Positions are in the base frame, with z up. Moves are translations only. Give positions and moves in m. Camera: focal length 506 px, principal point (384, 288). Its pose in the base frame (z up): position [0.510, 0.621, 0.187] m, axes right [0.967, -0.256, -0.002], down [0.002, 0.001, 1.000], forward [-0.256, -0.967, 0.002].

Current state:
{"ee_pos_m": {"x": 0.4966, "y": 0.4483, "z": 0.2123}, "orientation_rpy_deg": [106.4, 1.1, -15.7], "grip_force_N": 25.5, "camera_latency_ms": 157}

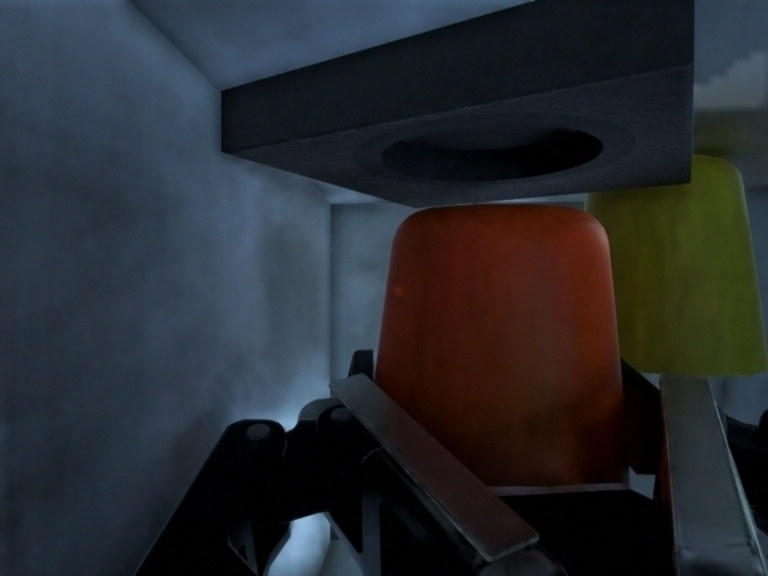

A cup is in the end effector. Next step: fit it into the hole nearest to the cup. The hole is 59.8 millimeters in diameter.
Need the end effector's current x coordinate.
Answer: 0.4966
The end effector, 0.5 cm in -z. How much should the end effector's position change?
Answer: {"x": 0.0000, "y": 0.0000, "z": -0.0050}
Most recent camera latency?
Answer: 157 ms
